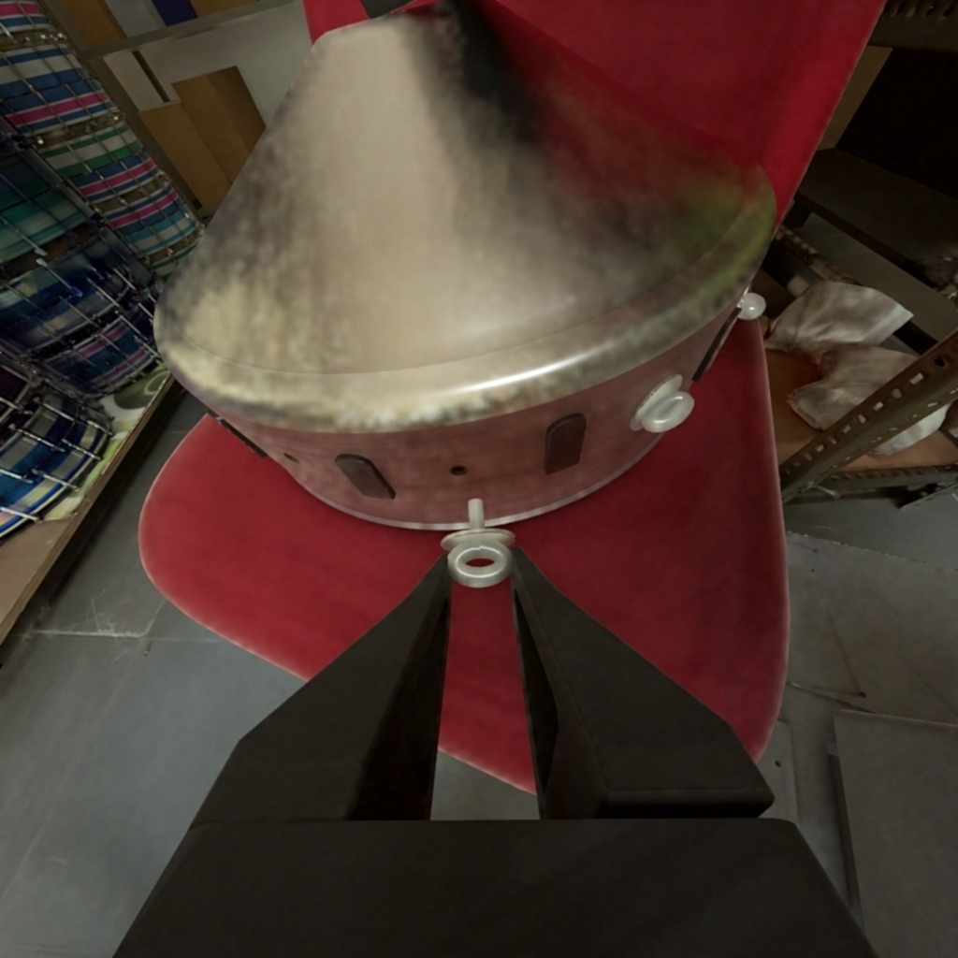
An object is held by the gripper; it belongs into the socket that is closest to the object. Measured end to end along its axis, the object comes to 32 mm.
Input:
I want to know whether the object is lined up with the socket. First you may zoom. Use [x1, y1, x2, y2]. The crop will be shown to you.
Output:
[380, 410, 560, 590]
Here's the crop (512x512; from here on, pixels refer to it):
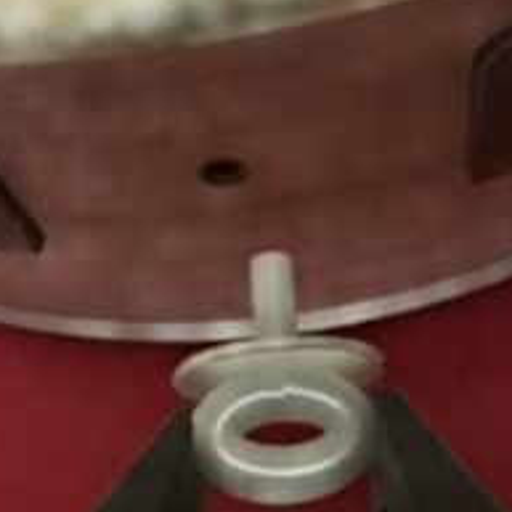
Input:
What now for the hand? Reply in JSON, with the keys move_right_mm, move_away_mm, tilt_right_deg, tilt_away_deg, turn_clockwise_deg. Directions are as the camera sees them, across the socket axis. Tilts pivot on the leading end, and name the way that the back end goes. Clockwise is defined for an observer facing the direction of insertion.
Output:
{"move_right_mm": -6.0, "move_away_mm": -0.1, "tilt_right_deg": -1, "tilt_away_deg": -5, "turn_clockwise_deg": 0}
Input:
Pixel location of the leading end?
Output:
(270, 260)
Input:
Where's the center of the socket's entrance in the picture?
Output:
(223, 174)
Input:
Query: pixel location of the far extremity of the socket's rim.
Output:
(224, 186)
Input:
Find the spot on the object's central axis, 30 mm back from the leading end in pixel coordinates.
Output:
(288, 488)
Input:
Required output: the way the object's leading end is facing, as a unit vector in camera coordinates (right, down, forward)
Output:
[-0.08, -0.89, 0.45]
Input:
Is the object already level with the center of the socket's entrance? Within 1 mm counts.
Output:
No
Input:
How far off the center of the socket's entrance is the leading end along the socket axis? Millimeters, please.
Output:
14.5 mm
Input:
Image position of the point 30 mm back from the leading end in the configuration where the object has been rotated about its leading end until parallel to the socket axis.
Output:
(286, 484)
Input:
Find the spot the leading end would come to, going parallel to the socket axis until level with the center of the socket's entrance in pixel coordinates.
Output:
(264, 172)
